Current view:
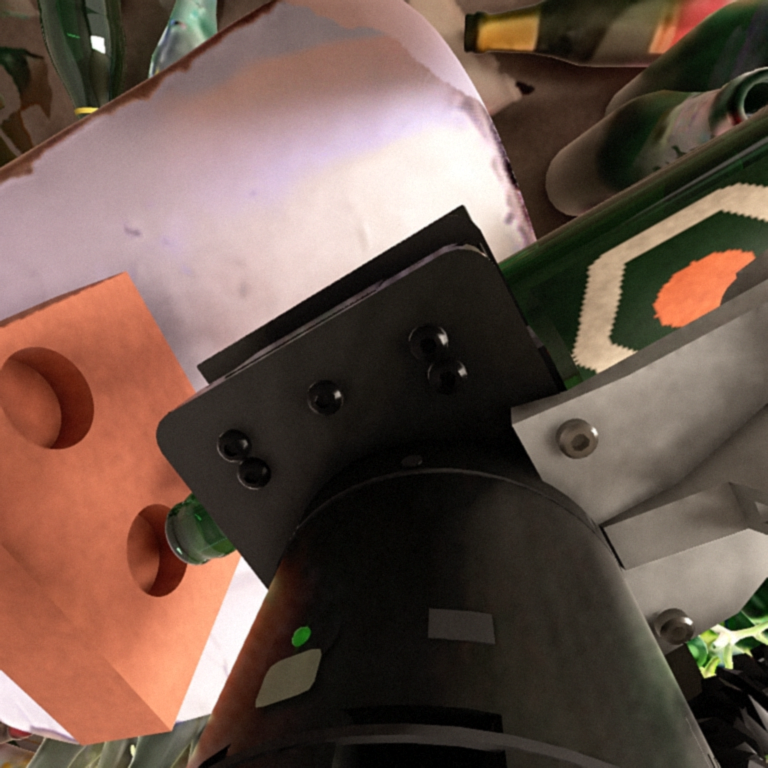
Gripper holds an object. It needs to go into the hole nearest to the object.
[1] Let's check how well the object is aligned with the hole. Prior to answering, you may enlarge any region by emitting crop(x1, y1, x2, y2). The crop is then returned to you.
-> crop(70, 460, 260, 650)
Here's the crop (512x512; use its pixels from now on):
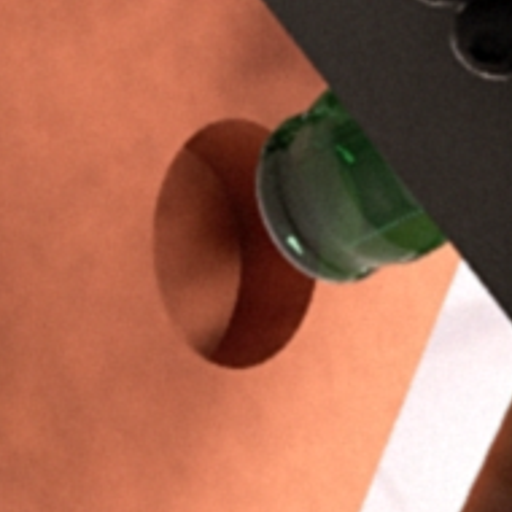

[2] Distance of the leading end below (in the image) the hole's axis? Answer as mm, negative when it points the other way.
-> -2.5

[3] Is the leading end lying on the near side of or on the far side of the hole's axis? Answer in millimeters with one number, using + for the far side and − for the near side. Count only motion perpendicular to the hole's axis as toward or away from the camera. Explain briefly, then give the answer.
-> Leading end at [316, 203], hole at [243, 239]
Gap along the axis ≈ 5.5 mm
Pushed straight in, it lands at [284, 211]
Its miss has a component of 44.6 px to the far side
Scale that way ≈ 4.6 px/mm
Offset = 44.6 / 4.6 = 9.7 mm
Answer: 9.7
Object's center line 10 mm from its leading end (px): [369, 174]
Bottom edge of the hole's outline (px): [259, 365]
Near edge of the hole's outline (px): [153, 262]
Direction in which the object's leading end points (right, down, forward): [-0.86, 0.48, 0.14]
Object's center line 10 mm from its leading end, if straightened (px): [374, 189]
